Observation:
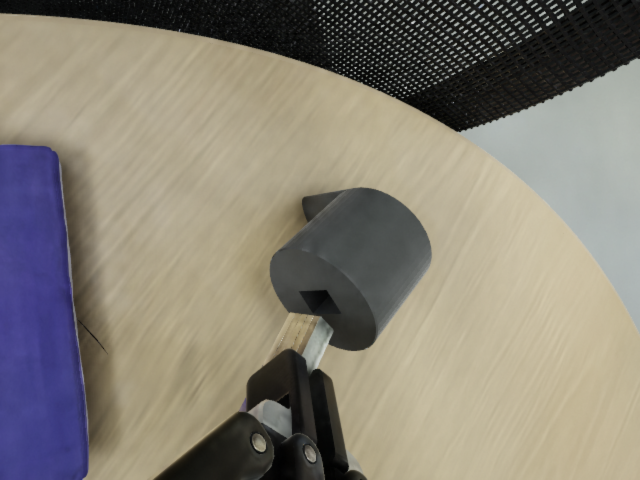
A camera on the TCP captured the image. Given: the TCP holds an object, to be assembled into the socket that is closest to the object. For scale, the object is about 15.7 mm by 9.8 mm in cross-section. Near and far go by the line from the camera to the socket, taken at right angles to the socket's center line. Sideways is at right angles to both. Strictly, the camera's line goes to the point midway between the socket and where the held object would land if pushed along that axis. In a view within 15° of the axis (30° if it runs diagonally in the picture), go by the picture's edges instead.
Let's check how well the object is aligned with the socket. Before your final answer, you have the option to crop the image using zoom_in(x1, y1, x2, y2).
zoom_in(270, 270, 380, 380)
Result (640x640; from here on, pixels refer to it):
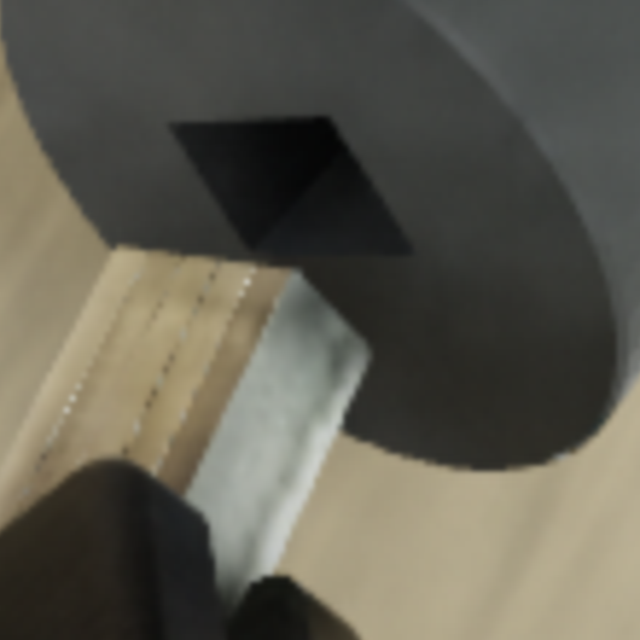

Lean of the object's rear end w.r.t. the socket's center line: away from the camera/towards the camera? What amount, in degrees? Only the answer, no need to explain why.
away, 5 deg

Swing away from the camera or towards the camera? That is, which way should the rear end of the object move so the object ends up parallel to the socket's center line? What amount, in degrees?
towards, 5 deg

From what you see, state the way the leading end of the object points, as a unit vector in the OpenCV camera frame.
[0.40, -0.76, 0.51]

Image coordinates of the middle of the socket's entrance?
(288, 187)

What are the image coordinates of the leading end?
(244, 294)

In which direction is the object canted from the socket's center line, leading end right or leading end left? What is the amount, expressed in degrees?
left, 15 deg

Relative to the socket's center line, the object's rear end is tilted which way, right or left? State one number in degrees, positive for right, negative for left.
15

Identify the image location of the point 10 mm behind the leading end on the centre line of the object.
(179, 427)

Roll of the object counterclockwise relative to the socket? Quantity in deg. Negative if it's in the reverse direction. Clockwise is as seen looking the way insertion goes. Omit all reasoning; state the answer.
-11

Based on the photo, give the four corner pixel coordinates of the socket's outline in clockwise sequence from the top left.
(165, 123), (333, 116), (418, 255), (248, 253)

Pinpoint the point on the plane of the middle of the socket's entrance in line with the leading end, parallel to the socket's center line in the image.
(317, 212)

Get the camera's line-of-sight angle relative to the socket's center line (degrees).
60 deg

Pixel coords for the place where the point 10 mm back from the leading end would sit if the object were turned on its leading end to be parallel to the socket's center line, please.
(150, 399)
